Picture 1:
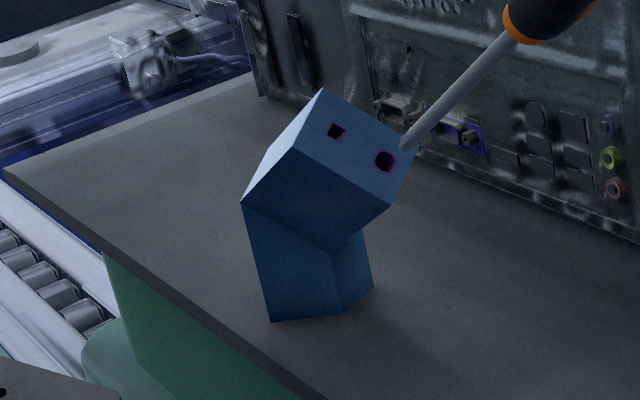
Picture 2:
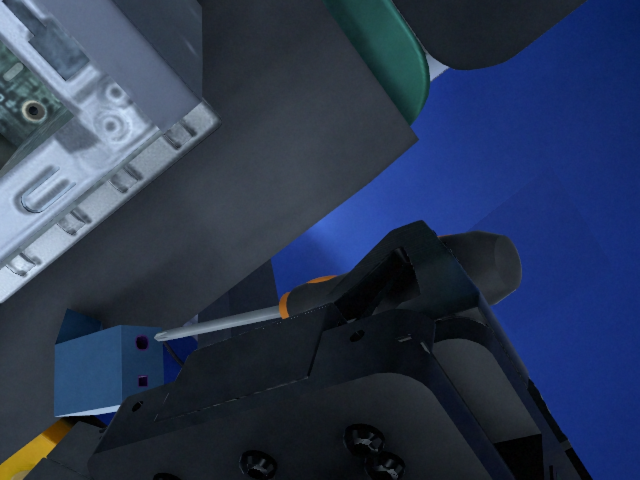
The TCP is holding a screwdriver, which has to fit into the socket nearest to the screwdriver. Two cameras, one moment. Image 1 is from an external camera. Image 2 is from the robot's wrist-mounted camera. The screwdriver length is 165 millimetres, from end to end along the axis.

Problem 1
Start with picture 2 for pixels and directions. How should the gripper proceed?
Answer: It's lined up and straight, so guide it straight in.
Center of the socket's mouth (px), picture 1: [385, 161]
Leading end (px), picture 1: [401, 148]
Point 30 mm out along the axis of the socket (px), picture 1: [426, 126]
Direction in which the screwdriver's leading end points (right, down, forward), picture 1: [-0.29, 0.32, 0.90]
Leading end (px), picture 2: [155, 337]
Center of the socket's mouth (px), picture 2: [142, 342]
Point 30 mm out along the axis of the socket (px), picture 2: [185, 330]
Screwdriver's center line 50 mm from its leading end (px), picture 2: [233, 321]
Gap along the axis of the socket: 10.7 mm
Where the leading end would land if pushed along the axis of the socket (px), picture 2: [140, 341]
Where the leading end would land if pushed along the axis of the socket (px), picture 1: [387, 160]
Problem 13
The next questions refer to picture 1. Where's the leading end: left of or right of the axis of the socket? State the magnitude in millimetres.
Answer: Right, 0.6 mm
